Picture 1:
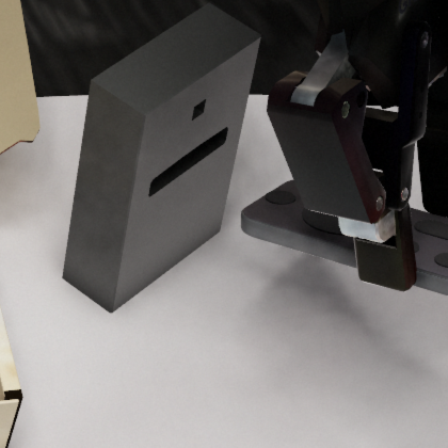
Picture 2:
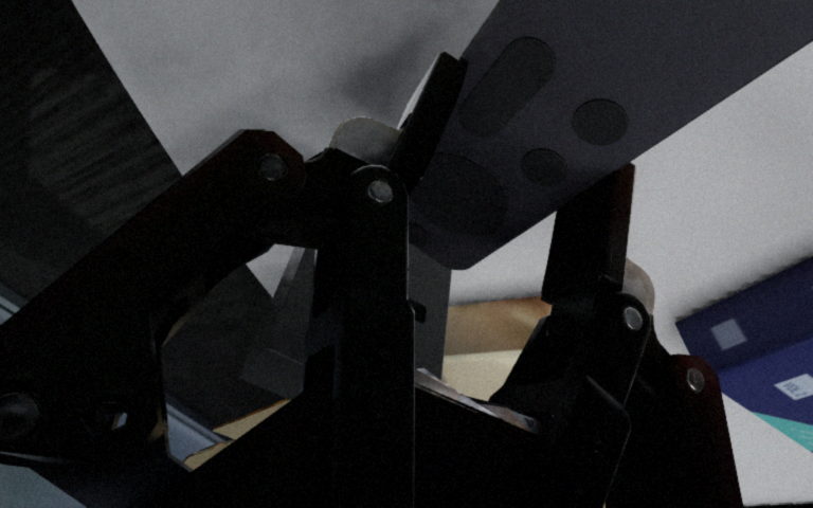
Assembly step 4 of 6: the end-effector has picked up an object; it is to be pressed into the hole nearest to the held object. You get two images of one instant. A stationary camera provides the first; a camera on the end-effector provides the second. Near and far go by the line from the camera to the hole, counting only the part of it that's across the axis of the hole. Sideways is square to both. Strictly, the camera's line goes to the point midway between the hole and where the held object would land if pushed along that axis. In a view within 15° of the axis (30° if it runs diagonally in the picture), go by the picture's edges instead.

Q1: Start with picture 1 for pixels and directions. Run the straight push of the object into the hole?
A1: No. Swing the object's back end 15° toward the bottom of the picture and 8° away from the viewer, pivoting on its leading end. Turn it 11° anticlockwise, as seen from its back end. Move the object 2.5 mm toward the bottom of the picture and 6.5 mm toward the viewer. Then push it straight in.
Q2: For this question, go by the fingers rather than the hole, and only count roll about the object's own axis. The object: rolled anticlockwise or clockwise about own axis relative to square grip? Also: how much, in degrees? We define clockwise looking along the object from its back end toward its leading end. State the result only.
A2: clockwise, 11°
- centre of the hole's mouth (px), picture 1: (189, 160)
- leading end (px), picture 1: (263, 202)
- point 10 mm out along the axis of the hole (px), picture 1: (208, 173)
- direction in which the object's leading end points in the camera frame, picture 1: [-0.80, -0.23, 0.56]
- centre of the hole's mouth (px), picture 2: (378, 291)
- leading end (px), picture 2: (411, 235)
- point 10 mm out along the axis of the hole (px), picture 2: (391, 279)
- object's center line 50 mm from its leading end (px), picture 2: (482, 167)
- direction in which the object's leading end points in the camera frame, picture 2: [-0.40, 0.37, 0.84]
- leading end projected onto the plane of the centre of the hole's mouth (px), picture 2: (367, 279)
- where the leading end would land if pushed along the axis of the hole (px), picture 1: (198, 159)
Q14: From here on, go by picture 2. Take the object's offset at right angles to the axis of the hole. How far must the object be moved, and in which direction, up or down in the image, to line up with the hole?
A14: 7.0 mm down
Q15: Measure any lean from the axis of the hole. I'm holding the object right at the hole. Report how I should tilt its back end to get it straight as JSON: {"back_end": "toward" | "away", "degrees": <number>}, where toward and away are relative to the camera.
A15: {"back_end": "away", "degrees": 17}
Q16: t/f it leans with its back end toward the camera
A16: true
